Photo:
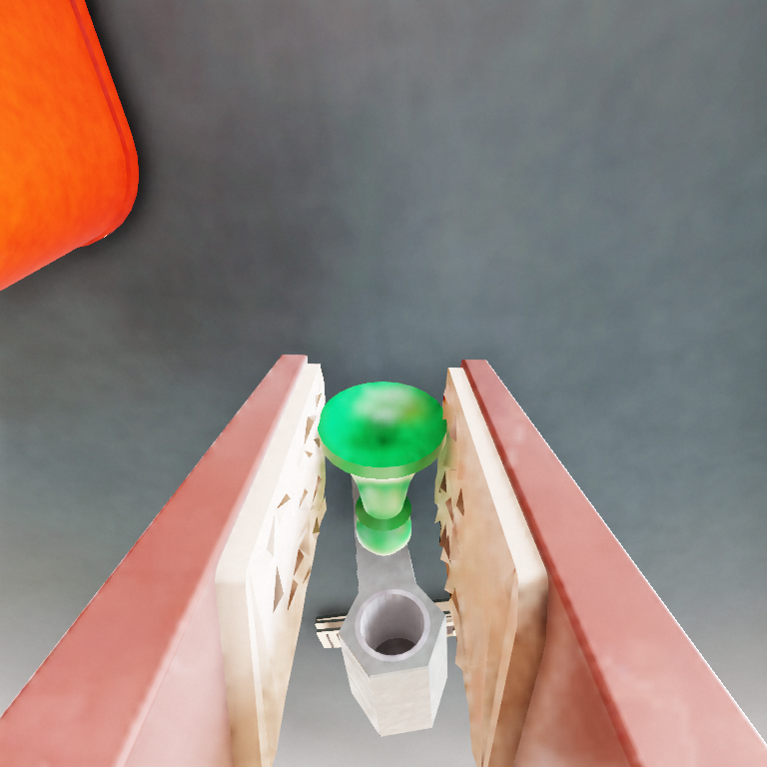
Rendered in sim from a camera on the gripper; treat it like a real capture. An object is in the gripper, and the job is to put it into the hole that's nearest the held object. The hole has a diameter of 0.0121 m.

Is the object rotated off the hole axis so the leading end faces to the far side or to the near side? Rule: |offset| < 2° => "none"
far side
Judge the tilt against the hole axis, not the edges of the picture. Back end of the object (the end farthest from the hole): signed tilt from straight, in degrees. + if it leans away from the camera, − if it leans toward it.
-4°
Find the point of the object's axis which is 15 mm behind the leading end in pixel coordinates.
x=383, y=479
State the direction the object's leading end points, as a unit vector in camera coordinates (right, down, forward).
[0.01, 0.80, 0.59]
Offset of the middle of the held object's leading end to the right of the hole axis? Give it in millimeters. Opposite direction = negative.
0.2
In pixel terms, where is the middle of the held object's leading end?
x=383, y=542
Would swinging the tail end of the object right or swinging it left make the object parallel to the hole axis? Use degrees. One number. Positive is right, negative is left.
-4
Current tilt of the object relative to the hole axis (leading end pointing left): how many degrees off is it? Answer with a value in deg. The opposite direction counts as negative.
4
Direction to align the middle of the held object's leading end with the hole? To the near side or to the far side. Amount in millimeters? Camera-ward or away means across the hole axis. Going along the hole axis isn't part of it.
0.0 mm
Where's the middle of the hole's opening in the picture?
x=392, y=623
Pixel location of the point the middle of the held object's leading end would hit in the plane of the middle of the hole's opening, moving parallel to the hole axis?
x=393, y=623
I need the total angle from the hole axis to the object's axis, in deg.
5
